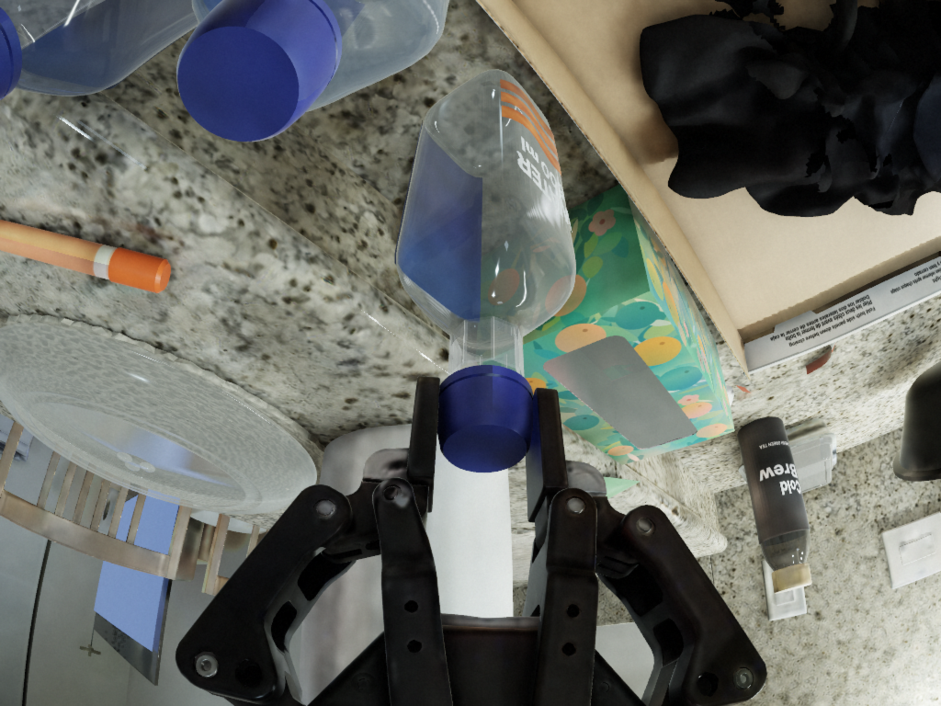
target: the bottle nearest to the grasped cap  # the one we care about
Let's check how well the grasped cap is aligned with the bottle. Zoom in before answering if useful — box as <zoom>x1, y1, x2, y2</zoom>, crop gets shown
<zoom>380, 320, 550, 490</zoom>
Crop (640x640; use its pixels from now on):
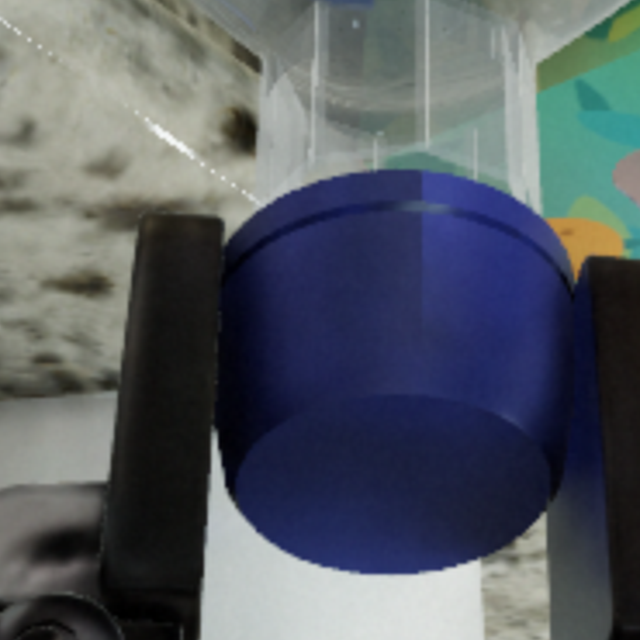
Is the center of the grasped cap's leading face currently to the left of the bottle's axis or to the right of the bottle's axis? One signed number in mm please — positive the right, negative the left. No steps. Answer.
-0.5
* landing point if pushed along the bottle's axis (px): (392, 222)
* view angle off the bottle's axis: 58 deg
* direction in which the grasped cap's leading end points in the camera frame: [0.01, -0.68, 0.73]
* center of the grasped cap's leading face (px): (392, 289)
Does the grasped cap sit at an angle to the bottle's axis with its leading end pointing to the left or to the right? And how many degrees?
left, 1 deg
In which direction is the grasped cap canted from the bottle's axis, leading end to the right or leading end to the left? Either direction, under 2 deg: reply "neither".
neither
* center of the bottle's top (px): (398, 223)
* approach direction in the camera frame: [0.02, -0.82, 0.57]
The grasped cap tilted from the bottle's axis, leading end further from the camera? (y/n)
yes
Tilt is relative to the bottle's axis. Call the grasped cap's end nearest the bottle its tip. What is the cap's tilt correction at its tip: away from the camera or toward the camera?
The tip needs 12° toward the camera.
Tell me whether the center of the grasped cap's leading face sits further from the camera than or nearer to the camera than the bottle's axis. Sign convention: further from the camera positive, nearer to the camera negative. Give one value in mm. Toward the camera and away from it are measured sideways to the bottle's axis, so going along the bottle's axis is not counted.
-0.1
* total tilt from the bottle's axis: 12 deg
